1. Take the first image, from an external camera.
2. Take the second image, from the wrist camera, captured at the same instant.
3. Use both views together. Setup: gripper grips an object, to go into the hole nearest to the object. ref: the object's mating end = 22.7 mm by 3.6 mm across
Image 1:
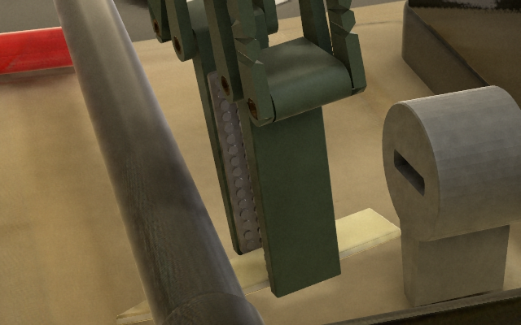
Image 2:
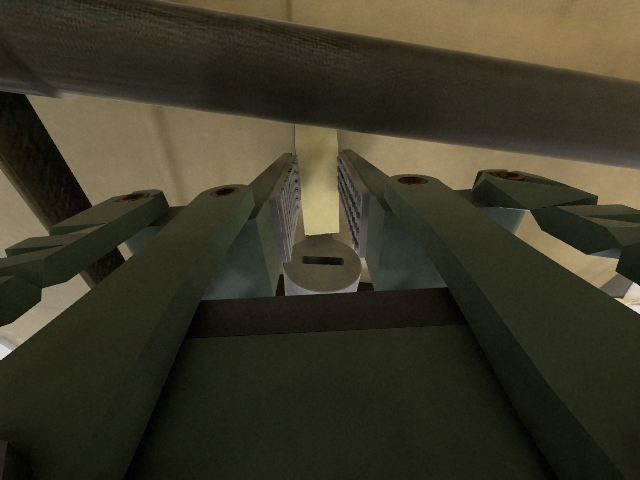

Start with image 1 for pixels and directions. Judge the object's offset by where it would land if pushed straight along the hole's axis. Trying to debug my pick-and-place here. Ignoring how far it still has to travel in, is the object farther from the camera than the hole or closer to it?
Farther
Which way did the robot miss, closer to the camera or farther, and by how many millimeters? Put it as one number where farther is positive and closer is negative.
+7.8 mm
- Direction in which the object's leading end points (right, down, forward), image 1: [0.90, -0.31, 0.30]
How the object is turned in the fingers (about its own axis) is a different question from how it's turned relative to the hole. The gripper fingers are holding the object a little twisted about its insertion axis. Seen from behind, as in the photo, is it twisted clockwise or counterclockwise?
Counterclockwise
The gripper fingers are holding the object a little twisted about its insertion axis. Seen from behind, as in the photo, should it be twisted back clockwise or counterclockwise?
Clockwise
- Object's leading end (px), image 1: (386, 221)
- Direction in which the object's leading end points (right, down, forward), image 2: [0.06, 0.85, 0.52]
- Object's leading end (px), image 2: (322, 233)
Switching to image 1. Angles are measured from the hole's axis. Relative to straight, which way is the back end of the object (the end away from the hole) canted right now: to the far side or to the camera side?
Camera side
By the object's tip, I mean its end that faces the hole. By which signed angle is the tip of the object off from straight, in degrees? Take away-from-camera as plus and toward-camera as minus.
+3°
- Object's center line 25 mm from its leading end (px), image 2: (319, 196)
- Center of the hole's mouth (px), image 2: (322, 260)
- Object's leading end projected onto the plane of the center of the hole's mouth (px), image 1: (409, 216)
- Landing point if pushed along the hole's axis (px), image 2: (321, 243)
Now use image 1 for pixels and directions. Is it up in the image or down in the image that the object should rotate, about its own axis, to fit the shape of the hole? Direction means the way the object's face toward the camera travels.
Down
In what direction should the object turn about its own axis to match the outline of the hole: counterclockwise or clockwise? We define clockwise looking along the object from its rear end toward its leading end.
Clockwise
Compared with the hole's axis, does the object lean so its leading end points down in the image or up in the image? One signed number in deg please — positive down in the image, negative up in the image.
-9
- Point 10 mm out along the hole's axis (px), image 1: (381, 177)
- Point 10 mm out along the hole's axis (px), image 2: (323, 248)
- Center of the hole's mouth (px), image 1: (408, 172)
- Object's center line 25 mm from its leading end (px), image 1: (321, 245)
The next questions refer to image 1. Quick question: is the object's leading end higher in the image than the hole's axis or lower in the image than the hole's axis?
Lower
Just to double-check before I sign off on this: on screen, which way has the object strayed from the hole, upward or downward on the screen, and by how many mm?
Downward, 14.9 mm
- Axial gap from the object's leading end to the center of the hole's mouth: 8.5 mm
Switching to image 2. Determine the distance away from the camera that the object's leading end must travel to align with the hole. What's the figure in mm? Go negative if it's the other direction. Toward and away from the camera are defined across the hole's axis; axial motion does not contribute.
-16.8
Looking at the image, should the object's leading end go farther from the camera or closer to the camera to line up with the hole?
Closer
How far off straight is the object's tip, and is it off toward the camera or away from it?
6°, toward the camera
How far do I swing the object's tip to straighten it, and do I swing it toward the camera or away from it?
6°, away from the camera
